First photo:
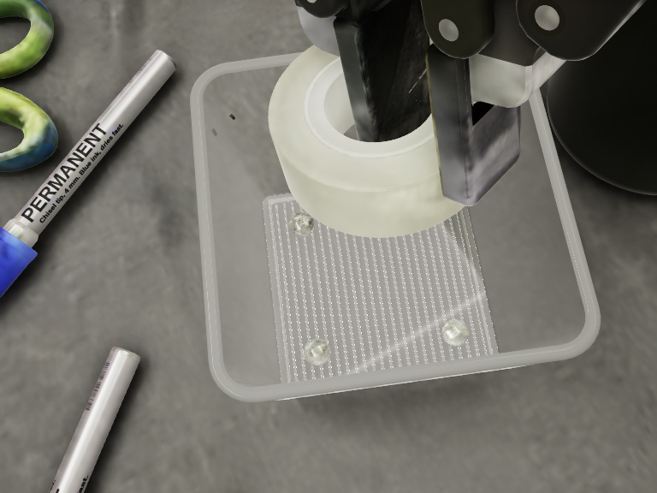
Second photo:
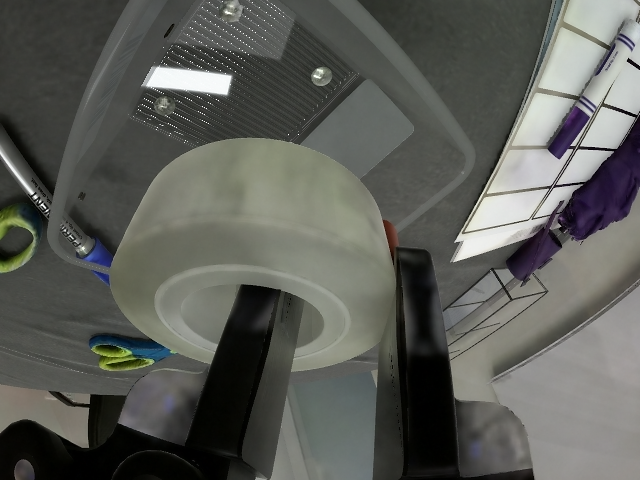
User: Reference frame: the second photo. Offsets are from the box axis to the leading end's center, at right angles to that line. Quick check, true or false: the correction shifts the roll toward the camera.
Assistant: False
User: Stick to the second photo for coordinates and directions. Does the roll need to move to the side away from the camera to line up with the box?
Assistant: Yes
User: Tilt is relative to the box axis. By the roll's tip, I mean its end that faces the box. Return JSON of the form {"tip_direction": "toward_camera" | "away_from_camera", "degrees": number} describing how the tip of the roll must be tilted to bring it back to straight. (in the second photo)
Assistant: {"tip_direction": "toward_camera", "degrees": 6}
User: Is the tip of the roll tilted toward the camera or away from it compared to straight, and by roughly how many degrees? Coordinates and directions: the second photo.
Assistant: Away from the camera, 6°
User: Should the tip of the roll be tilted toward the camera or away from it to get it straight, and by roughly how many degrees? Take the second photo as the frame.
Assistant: Toward the camera, 6°
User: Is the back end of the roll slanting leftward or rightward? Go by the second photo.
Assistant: It slants leftward.
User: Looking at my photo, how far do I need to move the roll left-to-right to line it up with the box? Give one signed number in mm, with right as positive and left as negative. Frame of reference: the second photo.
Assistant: +1.0 mm
